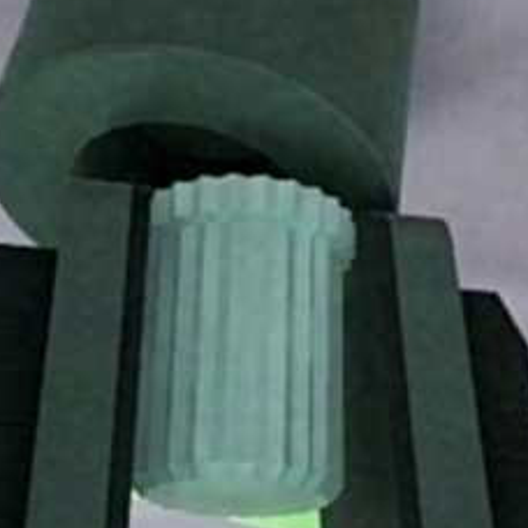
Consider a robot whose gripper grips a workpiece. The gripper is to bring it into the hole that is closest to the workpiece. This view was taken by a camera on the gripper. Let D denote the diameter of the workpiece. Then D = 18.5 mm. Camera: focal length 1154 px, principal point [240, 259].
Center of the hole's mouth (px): [185, 201]
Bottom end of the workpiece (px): [244, 225]
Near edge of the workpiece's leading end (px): [261, 174]
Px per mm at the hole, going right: 10.9
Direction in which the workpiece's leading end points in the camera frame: [0.03, -0.92, 0.40]
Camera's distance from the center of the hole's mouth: 10.6 cm
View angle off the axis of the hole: 54°
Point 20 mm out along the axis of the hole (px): [139, 392]
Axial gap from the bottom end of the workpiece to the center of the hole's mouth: 5.5 mm
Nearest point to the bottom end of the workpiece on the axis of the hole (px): [174, 249]
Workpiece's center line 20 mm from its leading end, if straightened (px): [201, 437]
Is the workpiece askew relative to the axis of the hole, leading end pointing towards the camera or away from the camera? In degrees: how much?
Towards, 10°
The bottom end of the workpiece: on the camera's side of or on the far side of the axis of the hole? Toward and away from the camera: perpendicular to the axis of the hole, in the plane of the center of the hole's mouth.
Camera's side
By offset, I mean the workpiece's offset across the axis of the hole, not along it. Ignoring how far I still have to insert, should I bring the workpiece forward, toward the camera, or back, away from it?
I should bring it back.
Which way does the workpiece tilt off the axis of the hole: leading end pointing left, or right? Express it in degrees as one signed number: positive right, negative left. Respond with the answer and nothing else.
-9
